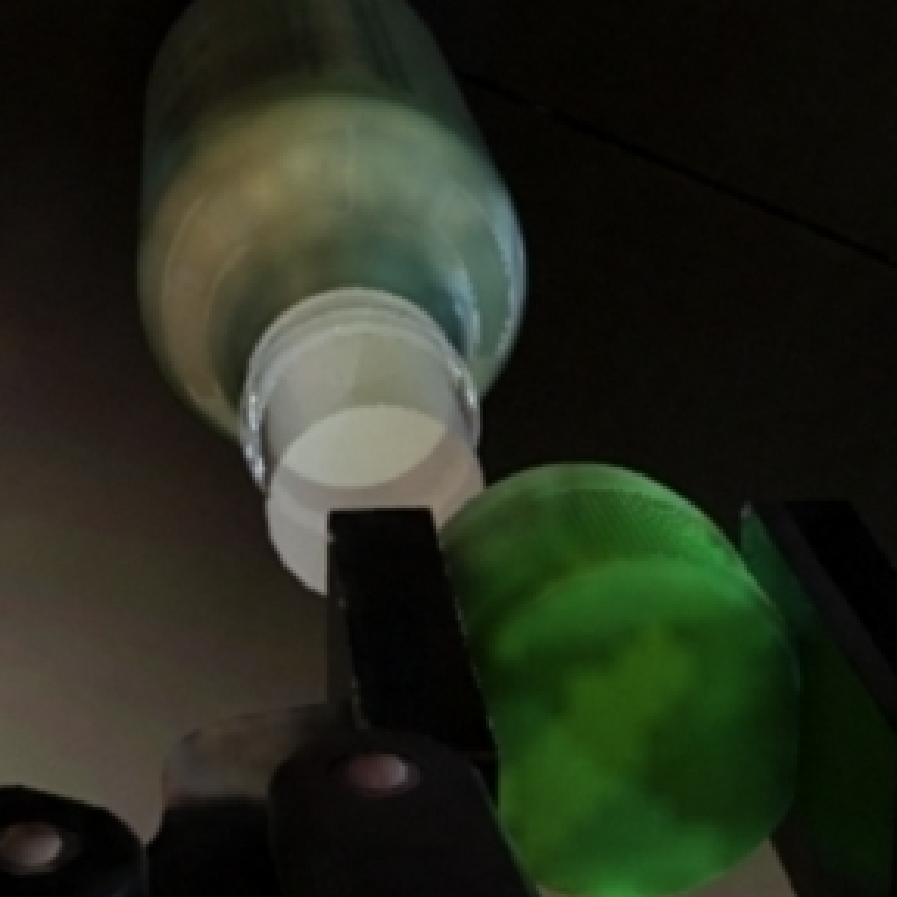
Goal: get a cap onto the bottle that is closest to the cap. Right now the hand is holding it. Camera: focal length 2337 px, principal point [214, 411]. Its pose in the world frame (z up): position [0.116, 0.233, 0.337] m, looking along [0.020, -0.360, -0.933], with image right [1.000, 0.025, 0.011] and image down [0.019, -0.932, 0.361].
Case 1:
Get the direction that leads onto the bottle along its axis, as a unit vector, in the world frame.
[0.00, 0.00, -1.00]
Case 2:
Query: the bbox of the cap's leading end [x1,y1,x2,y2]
[404, 461, 735, 777]
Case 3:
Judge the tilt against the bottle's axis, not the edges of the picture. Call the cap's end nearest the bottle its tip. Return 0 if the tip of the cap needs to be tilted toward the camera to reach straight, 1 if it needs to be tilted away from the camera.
0
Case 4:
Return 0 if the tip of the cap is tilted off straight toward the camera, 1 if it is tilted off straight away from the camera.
1
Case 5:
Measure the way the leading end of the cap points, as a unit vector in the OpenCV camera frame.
[-0.02, -0.24, 0.97]
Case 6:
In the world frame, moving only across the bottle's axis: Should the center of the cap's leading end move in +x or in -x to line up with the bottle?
-x
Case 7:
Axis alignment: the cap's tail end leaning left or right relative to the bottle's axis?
Right
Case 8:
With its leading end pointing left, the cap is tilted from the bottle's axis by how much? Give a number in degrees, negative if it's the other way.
+3
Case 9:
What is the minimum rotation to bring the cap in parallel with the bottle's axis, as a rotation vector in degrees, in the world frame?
[7, -1, 0]
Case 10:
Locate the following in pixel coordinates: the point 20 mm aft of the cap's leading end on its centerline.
[621, 721]
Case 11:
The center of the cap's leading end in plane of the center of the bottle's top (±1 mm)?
No
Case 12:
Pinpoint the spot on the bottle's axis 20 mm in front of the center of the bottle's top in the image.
[393, 599]
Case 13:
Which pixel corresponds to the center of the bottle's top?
[375, 507]
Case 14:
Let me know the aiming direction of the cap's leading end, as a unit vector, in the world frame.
[-0.01, -0.12, -0.99]
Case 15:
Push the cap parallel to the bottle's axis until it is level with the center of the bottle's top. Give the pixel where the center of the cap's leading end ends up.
[495, 404]
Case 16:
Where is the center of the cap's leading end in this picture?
[570, 622]
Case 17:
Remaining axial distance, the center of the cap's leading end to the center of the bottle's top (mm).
46 mm
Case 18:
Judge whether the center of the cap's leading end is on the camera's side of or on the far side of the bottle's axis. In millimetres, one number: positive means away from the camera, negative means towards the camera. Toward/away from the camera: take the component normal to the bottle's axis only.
-7
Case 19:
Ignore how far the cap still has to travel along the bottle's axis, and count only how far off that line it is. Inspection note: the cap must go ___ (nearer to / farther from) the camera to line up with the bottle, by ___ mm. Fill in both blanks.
Farther from, 7 mm
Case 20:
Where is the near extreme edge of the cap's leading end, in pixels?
[530, 467]
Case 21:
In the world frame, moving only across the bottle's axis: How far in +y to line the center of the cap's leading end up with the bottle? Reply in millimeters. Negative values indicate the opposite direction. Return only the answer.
-11
